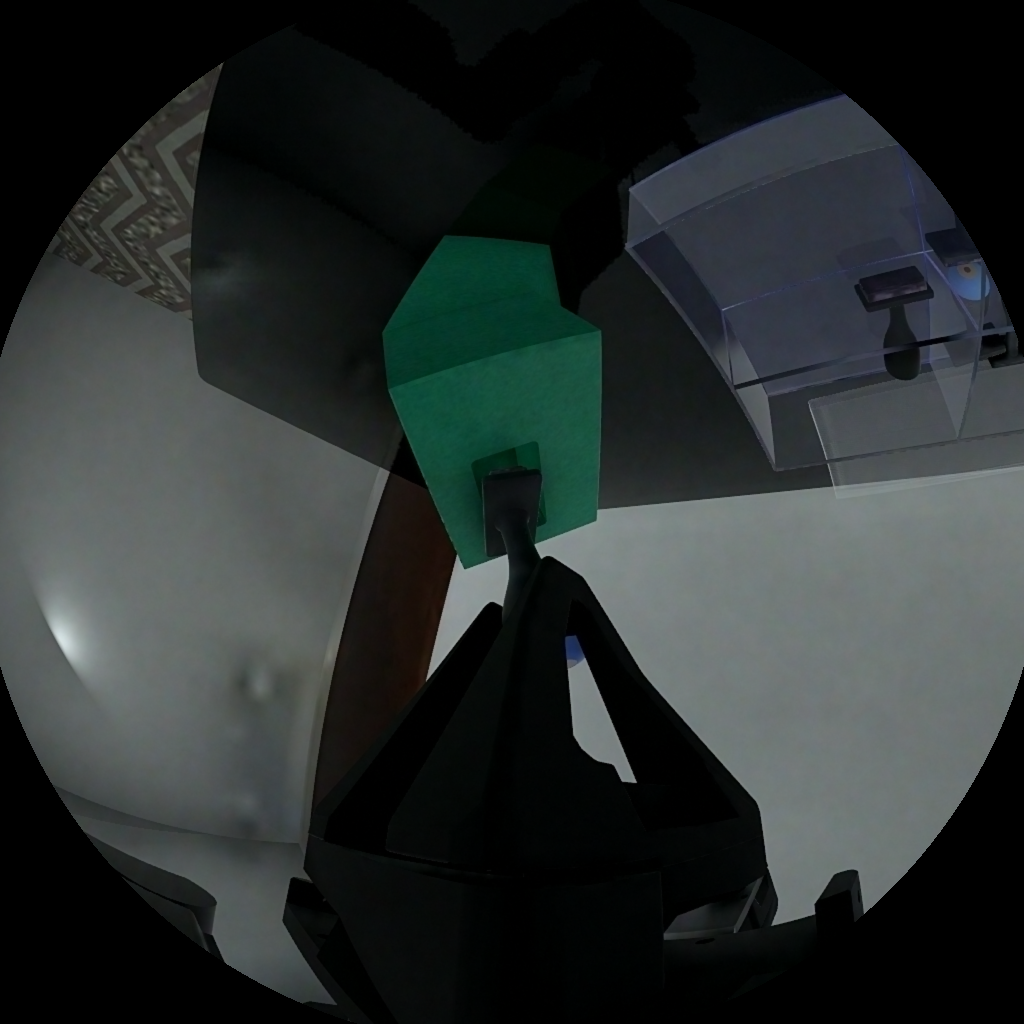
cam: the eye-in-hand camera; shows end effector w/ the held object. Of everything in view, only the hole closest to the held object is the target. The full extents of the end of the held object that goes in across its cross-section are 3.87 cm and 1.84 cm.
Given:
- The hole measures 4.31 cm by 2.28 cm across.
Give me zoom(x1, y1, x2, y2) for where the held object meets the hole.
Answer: zoom(410, 370, 610, 570)
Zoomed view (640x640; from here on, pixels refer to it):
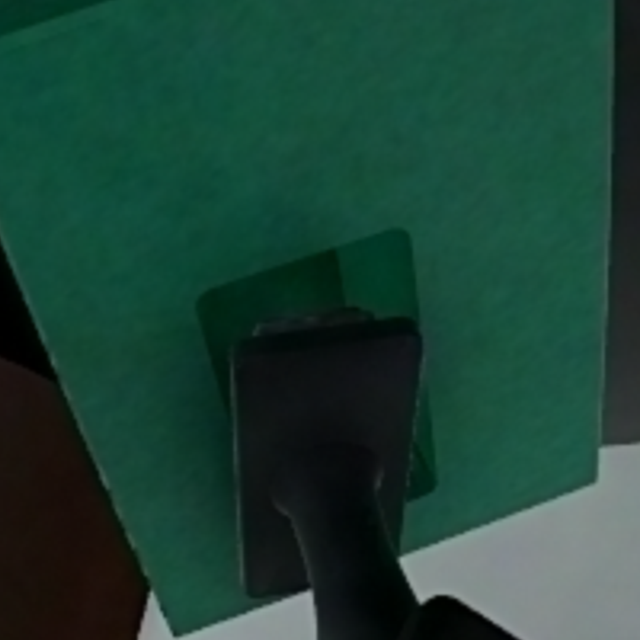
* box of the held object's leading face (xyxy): [249, 299, 372, 529]
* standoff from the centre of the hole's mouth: 0.23 cm
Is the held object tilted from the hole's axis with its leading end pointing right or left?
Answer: right
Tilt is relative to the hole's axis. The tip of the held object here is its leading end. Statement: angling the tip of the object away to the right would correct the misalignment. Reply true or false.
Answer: false
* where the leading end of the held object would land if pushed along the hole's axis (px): [302, 410]
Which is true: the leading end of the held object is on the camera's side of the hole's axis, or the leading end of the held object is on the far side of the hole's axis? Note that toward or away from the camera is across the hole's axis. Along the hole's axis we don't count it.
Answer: camera's side
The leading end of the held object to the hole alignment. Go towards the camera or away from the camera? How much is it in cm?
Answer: away, 0.12 cm
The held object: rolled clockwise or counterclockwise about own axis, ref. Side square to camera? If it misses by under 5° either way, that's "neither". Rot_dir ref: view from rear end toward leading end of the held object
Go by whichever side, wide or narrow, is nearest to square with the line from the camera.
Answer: clockwise
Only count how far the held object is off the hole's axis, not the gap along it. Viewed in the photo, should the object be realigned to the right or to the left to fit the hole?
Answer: Right
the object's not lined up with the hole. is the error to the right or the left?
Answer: to the left
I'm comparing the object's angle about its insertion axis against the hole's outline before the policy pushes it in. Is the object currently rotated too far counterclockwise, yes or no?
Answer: No.
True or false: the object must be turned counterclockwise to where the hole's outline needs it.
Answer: True
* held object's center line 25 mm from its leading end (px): [365, 610]
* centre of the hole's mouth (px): [331, 405]
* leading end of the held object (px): [309, 424]
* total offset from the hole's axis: 0.33 cm
